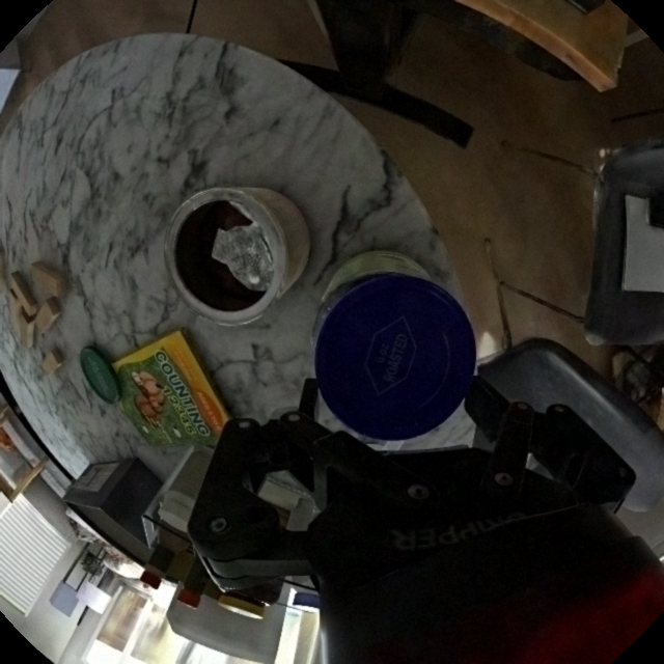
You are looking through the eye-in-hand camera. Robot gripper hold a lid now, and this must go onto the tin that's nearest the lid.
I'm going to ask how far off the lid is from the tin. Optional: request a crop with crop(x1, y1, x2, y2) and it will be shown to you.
crop(250, 190, 540, 480)
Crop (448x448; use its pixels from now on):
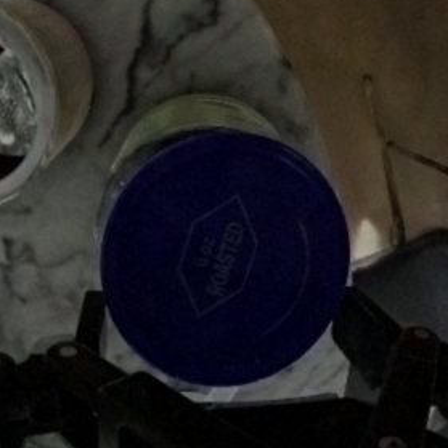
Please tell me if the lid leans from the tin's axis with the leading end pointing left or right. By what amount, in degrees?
Left, 13 deg
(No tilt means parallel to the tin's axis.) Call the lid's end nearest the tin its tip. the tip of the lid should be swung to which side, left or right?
right
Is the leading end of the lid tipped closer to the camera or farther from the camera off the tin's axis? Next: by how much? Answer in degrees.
Farther, 20 deg
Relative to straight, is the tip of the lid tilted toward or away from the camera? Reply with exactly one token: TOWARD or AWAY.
AWAY
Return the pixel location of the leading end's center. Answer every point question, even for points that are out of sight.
(229,262)
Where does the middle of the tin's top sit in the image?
(205,237)
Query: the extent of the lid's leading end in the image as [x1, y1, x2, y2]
[99, 132, 342, 380]
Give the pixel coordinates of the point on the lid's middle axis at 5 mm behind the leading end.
(233,264)
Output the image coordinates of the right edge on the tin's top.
(318,230)
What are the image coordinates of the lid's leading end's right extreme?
(342,249)
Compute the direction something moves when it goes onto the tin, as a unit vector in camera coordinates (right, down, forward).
[0.15, -0.42, 0.89]
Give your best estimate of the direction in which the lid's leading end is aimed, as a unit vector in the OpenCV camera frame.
[-0.04, -0.07, 1.00]
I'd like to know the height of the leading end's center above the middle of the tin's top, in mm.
18.0 mm
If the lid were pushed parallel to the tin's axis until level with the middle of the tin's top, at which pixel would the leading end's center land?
(227,237)
